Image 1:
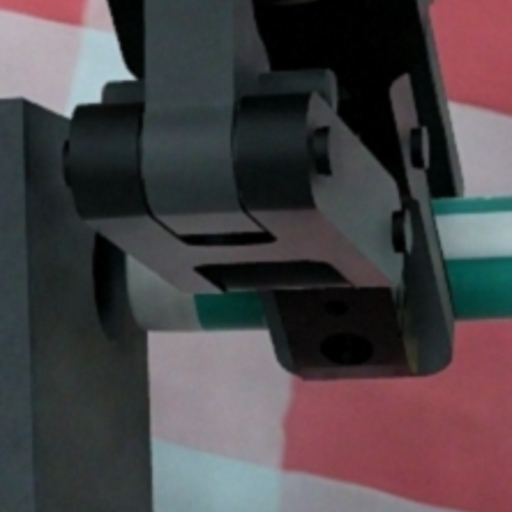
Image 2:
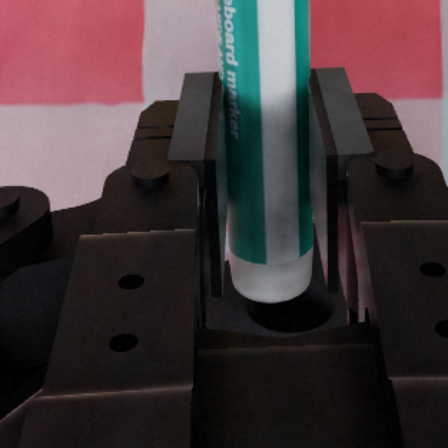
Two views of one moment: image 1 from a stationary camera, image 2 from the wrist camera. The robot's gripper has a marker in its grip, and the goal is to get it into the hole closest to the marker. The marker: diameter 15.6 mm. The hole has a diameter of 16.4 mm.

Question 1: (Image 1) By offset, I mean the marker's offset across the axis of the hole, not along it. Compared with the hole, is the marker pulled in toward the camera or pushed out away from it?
Pushed out
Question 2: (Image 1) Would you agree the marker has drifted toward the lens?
No
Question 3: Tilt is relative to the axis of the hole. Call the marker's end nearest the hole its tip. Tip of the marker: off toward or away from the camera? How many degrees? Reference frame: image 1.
Toward, 2°
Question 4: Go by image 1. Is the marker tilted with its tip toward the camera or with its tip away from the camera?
It's tilted 2° with its tip toward the camera.
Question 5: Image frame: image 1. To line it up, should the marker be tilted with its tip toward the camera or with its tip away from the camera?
Tilt it 2° with its tip away from the camera.
